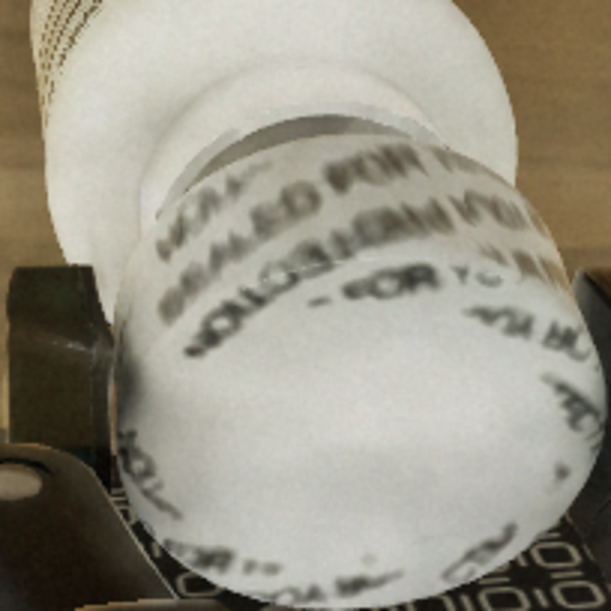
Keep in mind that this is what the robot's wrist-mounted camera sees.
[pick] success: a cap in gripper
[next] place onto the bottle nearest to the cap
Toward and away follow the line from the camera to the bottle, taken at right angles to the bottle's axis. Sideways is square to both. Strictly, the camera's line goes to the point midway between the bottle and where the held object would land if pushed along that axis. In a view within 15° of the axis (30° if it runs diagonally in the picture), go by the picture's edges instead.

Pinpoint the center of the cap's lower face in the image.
[335, 306]
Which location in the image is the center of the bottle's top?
[318, 264]
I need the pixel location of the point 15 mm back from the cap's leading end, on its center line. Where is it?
[364, 431]
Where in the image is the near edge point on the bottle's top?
[258, 113]
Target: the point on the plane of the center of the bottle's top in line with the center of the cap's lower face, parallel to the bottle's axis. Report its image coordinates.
[320, 268]
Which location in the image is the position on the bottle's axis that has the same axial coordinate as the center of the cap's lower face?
[334, 303]
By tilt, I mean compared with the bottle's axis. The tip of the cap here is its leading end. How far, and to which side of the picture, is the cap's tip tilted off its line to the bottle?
6° to the right
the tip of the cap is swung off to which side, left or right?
right
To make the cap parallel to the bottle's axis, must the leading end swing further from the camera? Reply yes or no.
Yes
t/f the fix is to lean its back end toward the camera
true
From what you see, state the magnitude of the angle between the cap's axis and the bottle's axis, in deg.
16 degrees
